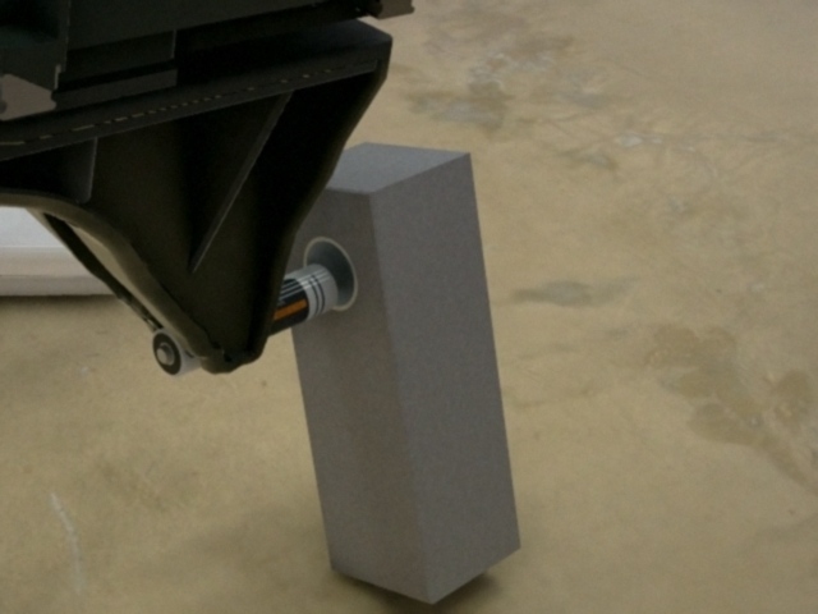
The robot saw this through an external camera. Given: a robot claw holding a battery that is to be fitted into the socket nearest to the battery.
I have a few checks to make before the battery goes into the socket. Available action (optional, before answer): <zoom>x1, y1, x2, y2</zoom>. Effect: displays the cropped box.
<zoom>240, 200, 400, 360</zoom>
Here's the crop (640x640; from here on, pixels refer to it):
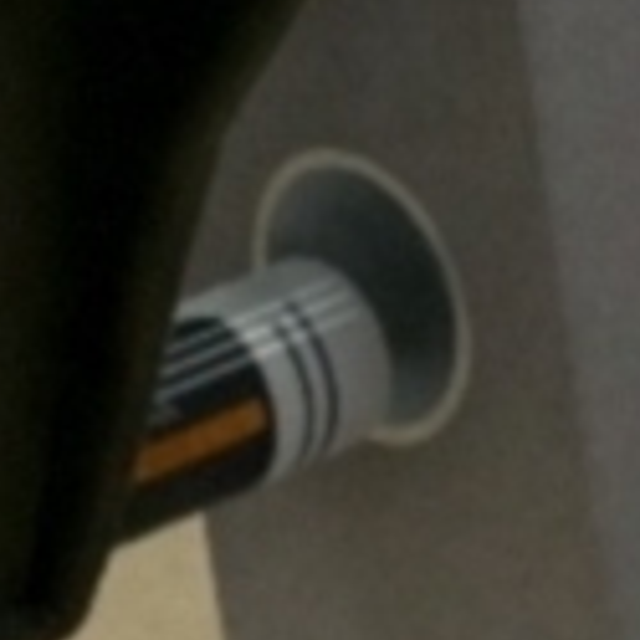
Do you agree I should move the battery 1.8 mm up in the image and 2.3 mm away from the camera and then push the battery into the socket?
Not yet. That move goes the wrong way. Move the battery 1.8 mm up in the image and 2.3 mm toward the camera. Then push it straight in.
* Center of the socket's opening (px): [360, 297]
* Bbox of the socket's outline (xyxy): [265, 166, 457, 427]
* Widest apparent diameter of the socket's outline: 275 px
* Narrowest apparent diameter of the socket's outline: 171 px
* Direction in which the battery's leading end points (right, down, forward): [0.69, -0.32, 0.64]
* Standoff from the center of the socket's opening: 1.4 mm
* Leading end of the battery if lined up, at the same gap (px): [341, 305]
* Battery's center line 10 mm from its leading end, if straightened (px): [191, 407]
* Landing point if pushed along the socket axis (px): [348, 338]
